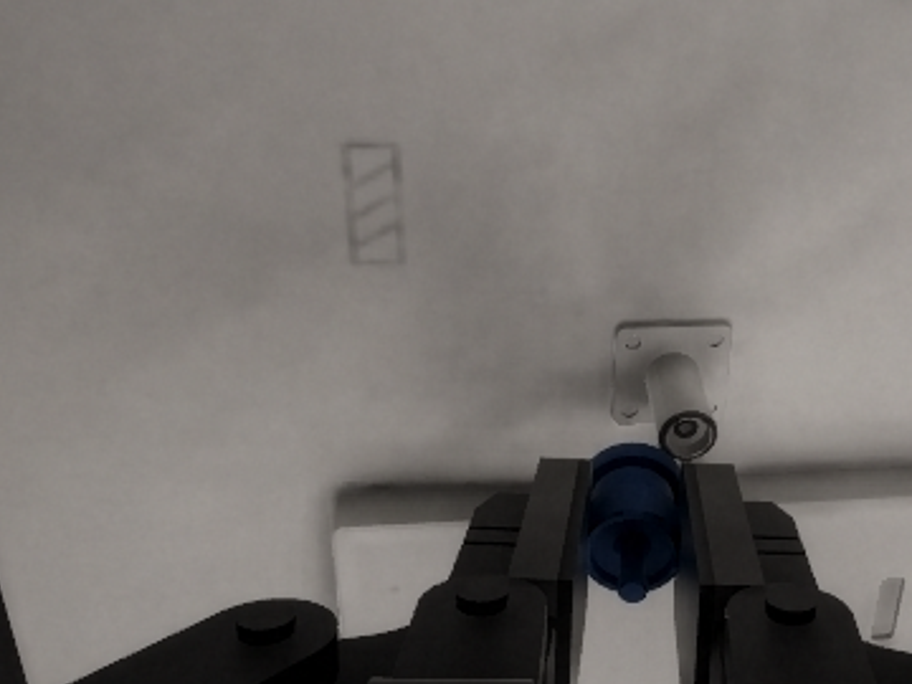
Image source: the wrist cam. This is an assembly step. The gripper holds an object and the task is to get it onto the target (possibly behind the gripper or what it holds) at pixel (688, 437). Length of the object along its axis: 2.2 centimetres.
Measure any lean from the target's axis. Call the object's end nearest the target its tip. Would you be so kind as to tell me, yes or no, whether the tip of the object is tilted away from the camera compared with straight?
Yes

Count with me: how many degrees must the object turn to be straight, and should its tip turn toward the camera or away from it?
5.3 degrees, toward the camera.

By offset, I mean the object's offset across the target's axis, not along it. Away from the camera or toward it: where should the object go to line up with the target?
Toward it

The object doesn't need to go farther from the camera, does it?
No, it doesn't.

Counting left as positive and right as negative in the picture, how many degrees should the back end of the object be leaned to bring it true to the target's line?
-6.8°

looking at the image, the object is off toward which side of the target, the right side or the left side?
the left side

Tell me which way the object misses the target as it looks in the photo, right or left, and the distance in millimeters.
Left, 9.0 millimeters

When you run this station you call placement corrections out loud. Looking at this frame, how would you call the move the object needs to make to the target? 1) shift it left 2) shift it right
2
